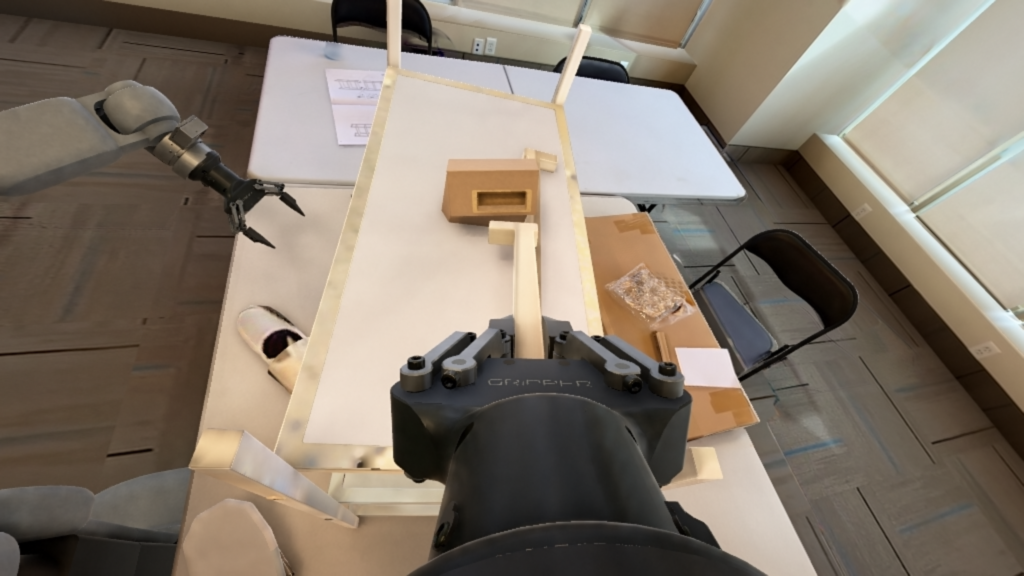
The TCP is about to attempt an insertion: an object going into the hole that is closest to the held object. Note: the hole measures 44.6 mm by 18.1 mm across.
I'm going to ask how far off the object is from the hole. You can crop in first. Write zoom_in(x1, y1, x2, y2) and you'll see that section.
zoom_in(430, 180, 610, 360)
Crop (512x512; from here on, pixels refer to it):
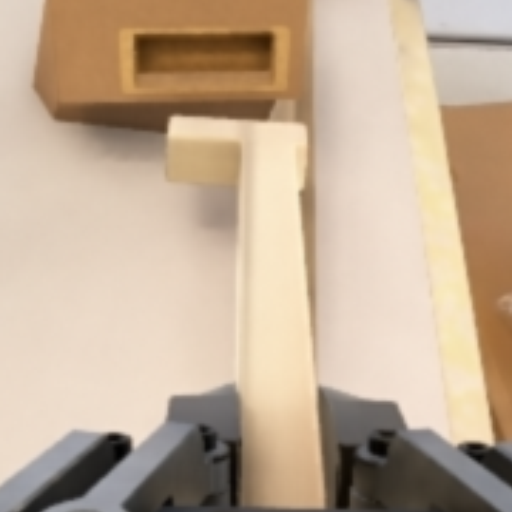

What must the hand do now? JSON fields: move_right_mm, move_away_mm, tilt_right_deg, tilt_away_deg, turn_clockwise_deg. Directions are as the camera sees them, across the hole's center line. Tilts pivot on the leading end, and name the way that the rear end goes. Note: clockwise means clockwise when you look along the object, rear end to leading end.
{"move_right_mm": -6.4, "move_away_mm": -22.2, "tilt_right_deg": 4, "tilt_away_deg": 4, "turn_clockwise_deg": -3}

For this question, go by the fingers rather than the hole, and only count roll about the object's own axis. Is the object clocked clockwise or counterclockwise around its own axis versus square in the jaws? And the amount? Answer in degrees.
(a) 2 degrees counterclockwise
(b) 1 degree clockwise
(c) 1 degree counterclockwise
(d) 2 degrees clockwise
d
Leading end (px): (236, 142)
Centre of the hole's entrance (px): (204, 60)
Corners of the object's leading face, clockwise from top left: (170, 114), (305, 122), (301, 169), (168, 161)
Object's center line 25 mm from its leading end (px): (235, 176)
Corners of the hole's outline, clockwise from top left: (132, 33), (276, 32), (274, 86), (134, 88)
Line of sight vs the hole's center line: 24 degrees
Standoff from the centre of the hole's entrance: 14.7 mm
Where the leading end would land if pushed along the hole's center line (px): (233, 120)
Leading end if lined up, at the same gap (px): (207, 80)
